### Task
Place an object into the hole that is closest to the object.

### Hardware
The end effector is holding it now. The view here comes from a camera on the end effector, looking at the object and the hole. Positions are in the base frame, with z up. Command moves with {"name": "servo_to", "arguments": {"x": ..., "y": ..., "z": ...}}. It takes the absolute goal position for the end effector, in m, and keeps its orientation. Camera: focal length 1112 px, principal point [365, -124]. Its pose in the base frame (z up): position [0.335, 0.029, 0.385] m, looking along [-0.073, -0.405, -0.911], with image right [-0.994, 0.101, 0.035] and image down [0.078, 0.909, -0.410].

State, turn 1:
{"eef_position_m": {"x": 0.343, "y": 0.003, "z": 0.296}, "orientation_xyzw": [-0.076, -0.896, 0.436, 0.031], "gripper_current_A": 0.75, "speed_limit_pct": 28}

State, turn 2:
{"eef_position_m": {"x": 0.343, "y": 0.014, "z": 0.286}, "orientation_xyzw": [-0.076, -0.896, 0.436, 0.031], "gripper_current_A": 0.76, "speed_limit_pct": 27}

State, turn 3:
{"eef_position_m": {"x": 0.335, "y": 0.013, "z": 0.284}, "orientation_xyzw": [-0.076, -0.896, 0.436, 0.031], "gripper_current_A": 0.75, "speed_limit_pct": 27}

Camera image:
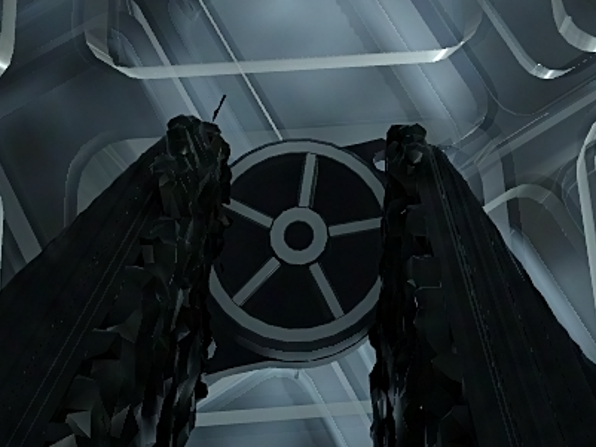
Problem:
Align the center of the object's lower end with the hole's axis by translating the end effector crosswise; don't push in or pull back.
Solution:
{"name": "servo_to", "arguments": {"x": 0.335, "y": 0.013, "z": 0.284}}
